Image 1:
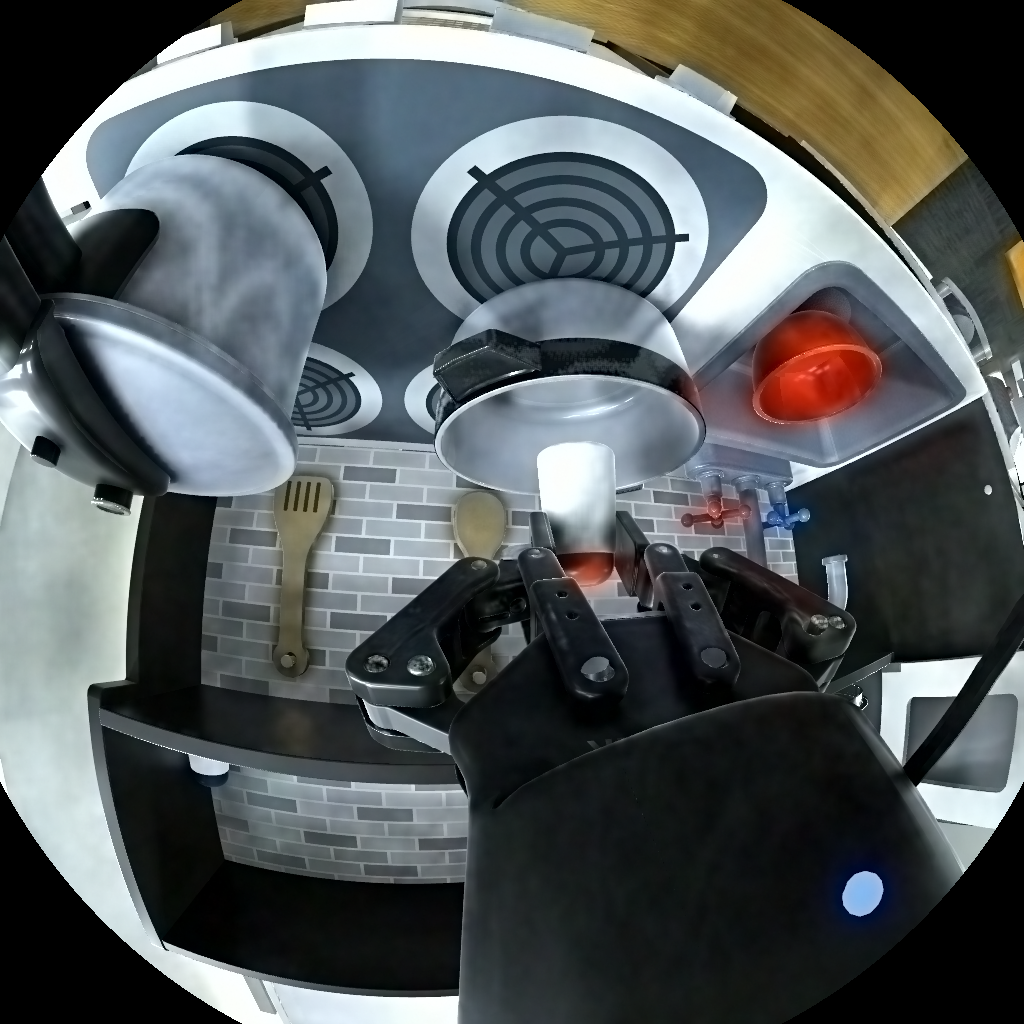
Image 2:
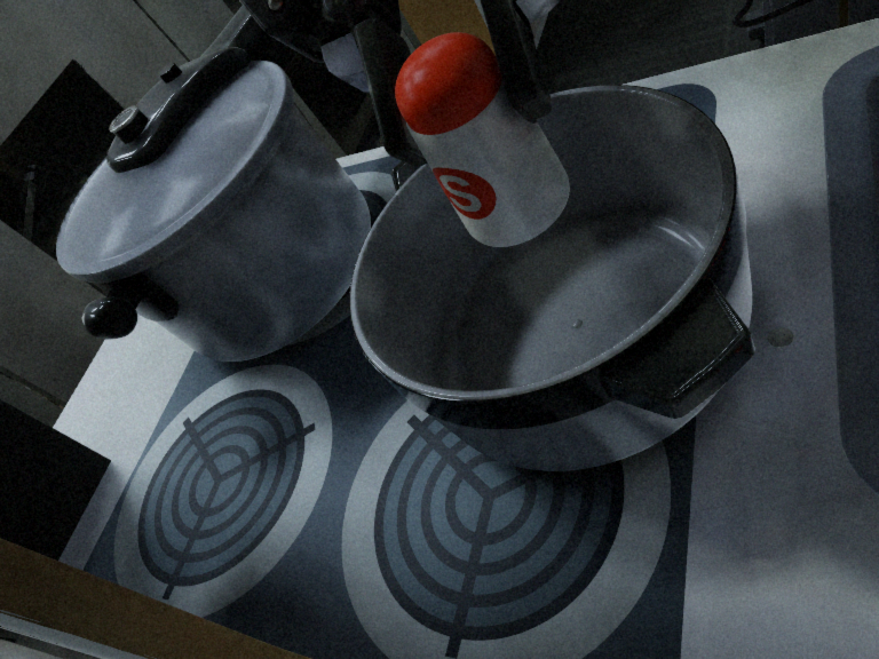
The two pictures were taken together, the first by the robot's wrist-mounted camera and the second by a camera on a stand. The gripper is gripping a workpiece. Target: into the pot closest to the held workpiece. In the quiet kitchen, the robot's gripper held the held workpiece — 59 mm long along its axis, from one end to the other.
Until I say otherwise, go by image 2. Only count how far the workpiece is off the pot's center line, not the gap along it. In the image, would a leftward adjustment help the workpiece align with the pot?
Yes
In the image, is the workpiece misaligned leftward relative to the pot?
No
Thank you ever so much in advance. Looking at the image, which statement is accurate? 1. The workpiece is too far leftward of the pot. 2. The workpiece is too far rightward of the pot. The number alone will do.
2
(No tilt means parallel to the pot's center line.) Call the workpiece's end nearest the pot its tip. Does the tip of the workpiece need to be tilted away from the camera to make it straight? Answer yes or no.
no
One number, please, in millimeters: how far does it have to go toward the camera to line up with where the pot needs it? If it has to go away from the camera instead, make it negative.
+4.9 mm
